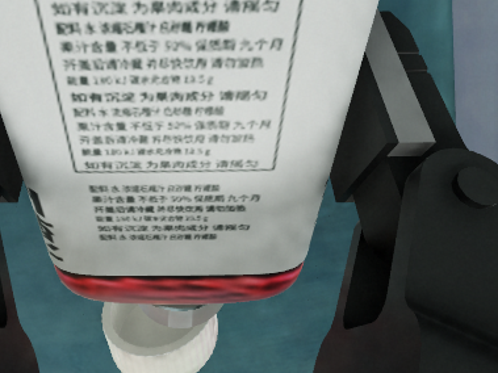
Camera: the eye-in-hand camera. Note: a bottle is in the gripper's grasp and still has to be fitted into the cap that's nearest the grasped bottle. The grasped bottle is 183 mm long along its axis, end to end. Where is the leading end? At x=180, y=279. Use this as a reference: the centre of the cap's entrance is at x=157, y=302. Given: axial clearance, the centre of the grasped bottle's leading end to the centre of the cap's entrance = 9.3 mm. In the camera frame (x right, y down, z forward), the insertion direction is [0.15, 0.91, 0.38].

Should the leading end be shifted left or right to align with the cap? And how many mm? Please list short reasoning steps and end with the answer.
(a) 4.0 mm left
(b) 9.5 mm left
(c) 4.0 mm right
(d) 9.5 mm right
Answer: Leading end at x=180, y=279, cap at x=157, y=302
Gap along the axis ≈ 9.3 mm
Pushed straight in, it lands at x=184, y=299
Its miss has a component of 27.2 px right
Scale that way ≈ 2.85 px/mm
Offset = 27.2 / 2.85 = 9.5 mm
=> b
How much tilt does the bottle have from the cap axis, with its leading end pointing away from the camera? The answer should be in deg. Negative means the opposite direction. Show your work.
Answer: Leading end at x=180, y=279
50 mm back along its center line: x=178, y=172
If it were straight, that would be at x=155, y=152
The difference has a component of 20.2 px toward the camera
At about 1.71 px/mm, that's 20.2 / 1.71 = 11.8 mm
Its back end leans asin(11.8 / 50) = 14° that way, so its leading end points away from the camera
=> 14
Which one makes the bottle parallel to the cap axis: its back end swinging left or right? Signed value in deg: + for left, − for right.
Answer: 5
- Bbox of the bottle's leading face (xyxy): [132, 239, 228, 328]
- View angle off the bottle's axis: 32°
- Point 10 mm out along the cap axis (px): x=152, y=281
